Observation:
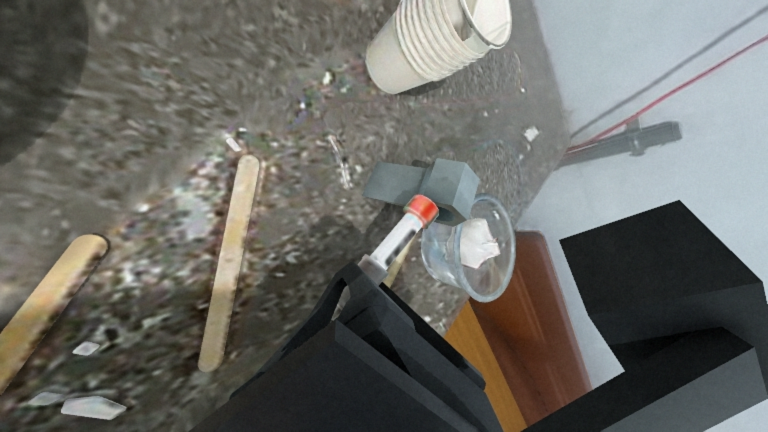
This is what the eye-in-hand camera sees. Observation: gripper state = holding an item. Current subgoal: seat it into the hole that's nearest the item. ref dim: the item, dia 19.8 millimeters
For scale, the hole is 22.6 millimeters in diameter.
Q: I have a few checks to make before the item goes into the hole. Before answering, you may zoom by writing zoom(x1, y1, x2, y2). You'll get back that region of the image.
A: zoom(330, 160, 510, 340)
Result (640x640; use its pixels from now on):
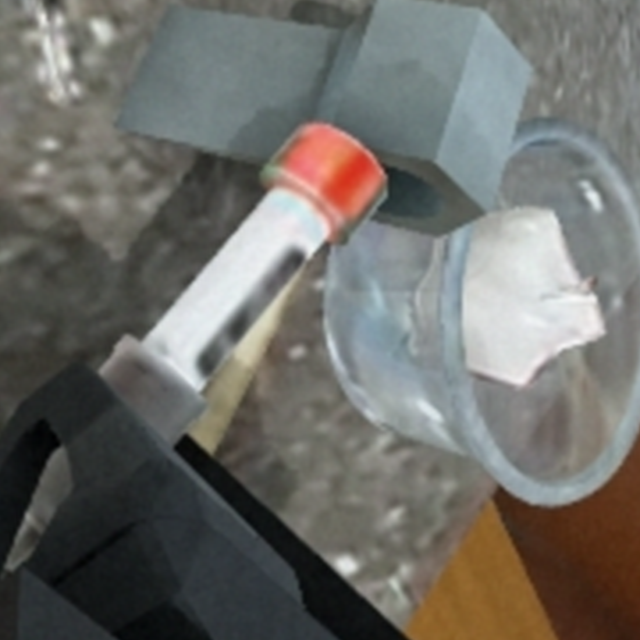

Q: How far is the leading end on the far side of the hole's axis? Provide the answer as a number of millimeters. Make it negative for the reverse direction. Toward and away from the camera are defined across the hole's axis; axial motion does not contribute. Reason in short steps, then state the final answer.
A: Leading end at [347, 156], hole at [387, 191]
Gap along the axis ≈ 4.1 mm
Pushed straight in, it lands at [353, 136]
Its miss has a component of 41.4 px towards the camera
Scale that way ≈ 2.23 px/mm
Offset = 41.4 / 2.23 = 18.6 mm
=> -18.6

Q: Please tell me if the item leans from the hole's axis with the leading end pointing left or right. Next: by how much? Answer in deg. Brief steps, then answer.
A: Leading end at [347, 156]
50 mm back along its center line: [168, 369]
If it were straight, that would be at [255, 418]
The difference has a component of 99.3 px left
At about 6.0 px/mm, that's 99.3 / 6.0 = 16.6 mm
Its rear end leans asin(16.6 / 50) = 19° that way, so its leading end points right
=> Right, 19°
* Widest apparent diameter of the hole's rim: 117 px
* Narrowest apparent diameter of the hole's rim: 47 px
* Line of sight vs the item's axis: 69°
